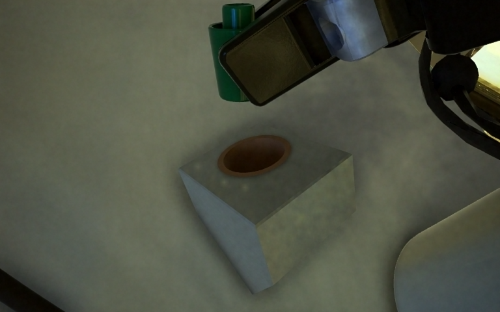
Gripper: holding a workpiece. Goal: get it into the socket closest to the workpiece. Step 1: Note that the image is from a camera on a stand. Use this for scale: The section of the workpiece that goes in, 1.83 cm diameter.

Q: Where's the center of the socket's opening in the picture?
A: x=253, y=153
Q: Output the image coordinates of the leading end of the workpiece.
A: x=241, y=94
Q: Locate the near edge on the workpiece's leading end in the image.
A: x=243, y=102
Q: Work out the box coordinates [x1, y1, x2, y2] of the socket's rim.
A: [223, 137, 284, 172]
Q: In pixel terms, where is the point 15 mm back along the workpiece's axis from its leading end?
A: x=239, y=48
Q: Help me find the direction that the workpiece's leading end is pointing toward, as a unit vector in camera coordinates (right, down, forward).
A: [0.02, 0.86, 0.51]
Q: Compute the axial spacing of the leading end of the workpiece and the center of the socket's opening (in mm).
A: 22
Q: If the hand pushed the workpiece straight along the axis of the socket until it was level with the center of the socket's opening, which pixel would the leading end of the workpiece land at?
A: x=255, y=147
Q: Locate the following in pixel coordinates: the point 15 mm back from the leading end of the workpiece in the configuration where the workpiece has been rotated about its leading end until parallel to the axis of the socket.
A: x=230, y=50
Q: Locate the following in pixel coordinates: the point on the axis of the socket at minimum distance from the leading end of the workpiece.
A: x=239, y=99
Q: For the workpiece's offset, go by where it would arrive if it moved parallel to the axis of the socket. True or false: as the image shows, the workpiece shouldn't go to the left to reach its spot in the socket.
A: False
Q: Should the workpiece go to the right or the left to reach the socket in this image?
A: The left
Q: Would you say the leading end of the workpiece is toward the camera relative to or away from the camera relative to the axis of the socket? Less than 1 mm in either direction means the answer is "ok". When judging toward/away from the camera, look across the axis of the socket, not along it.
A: Away
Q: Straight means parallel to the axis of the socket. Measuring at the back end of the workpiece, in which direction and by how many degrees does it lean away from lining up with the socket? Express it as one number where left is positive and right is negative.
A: -12°
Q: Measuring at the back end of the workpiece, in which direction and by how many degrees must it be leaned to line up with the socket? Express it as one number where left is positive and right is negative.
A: +12°
